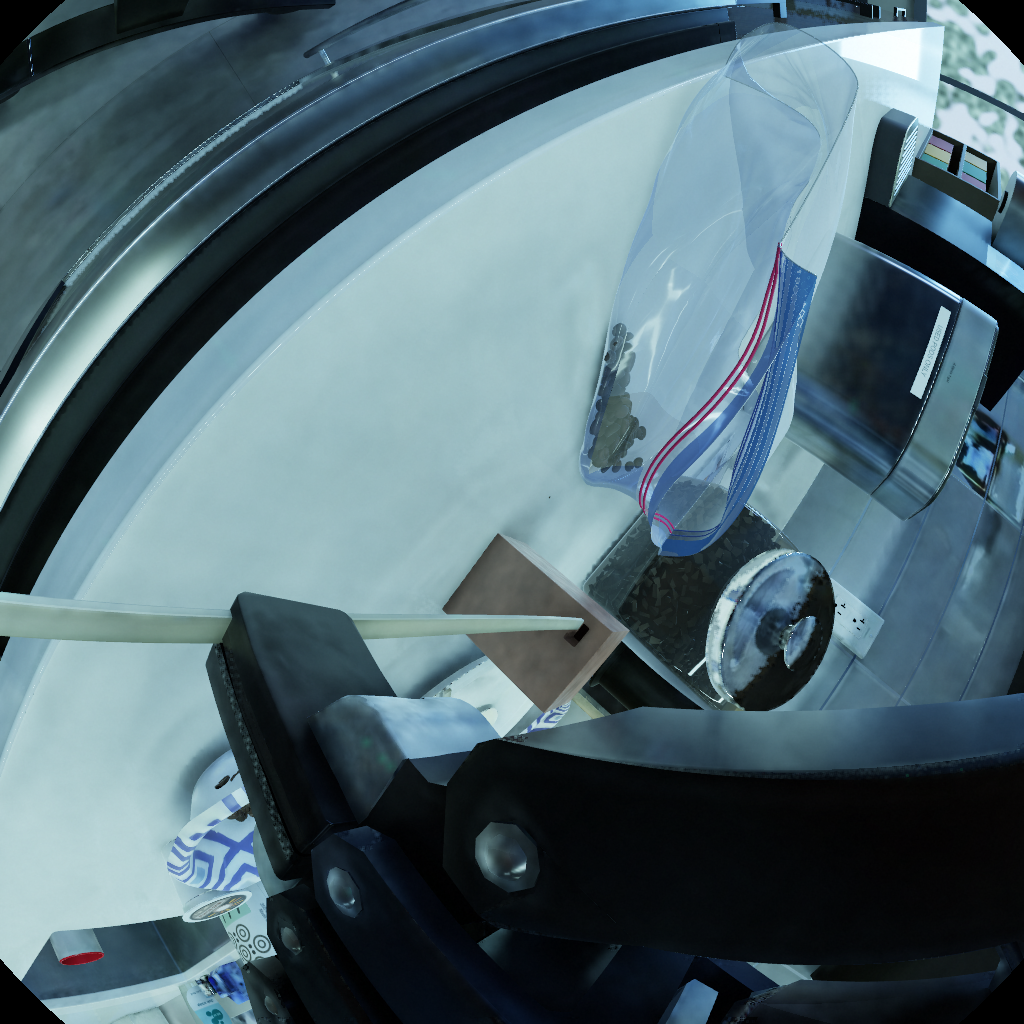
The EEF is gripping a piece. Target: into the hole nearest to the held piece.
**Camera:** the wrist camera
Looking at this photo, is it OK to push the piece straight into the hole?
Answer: No. Roll the piece 2° clockwise, as seen from its back end. Shift the piece 4 mm toward the bottom of the picture and 3 mm away from the viewer. Then guide it straight in.
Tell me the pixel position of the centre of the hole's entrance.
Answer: (576, 633)
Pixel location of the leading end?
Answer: (579, 623)
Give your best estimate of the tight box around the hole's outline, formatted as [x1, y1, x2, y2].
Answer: [562, 618, 589, 647]
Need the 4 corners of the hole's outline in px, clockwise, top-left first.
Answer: (578, 618), (589, 628), (574, 647), (562, 637)
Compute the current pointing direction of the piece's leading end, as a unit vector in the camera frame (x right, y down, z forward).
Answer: [0.44, 0.19, 0.88]
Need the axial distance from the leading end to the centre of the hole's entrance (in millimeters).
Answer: 4
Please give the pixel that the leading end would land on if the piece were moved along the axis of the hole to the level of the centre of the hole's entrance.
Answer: (582, 623)
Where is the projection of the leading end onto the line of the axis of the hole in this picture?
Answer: (573, 633)
